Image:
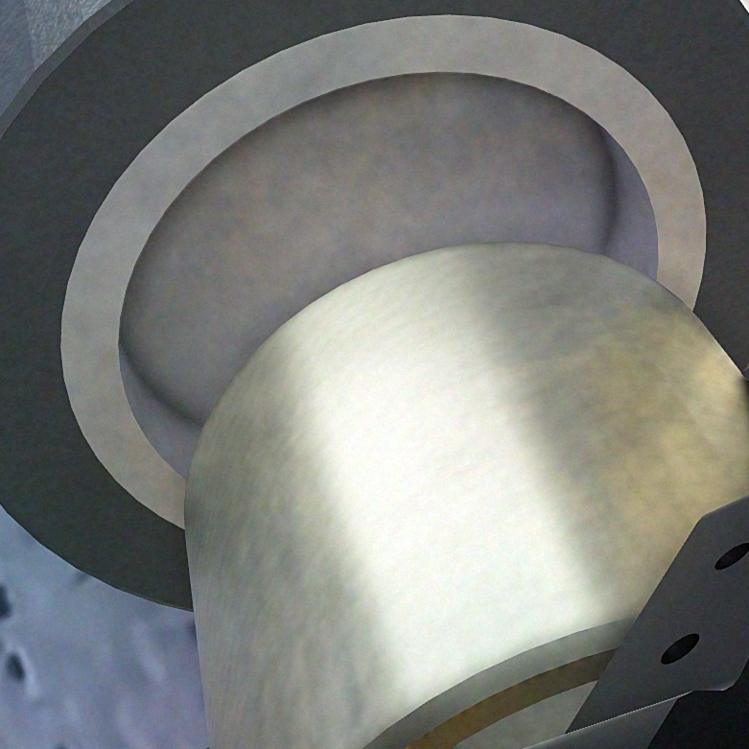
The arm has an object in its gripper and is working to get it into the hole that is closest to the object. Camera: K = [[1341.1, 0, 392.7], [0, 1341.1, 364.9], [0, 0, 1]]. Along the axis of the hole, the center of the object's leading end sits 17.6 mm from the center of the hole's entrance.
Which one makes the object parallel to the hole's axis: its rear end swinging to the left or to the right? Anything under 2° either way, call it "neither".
neither
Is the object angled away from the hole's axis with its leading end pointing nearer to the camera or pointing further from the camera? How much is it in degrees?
further, 8°
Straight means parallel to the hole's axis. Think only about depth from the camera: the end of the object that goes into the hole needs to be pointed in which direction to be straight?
Toward the camera
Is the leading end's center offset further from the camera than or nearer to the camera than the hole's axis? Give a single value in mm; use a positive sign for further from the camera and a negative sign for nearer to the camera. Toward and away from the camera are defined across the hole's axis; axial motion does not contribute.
13.4
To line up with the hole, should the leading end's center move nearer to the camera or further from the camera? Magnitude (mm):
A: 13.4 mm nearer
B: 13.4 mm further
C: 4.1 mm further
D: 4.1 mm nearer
A
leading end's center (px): (467, 489)
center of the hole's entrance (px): (399, 326)
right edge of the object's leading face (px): (728, 376)
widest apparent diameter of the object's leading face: 568 px
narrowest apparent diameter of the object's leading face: 435 px
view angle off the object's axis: 40°
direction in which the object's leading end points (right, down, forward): [-0.20, -0.53, 0.83]
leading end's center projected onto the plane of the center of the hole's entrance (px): (426, 397)
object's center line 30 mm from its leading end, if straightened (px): (554, 683)
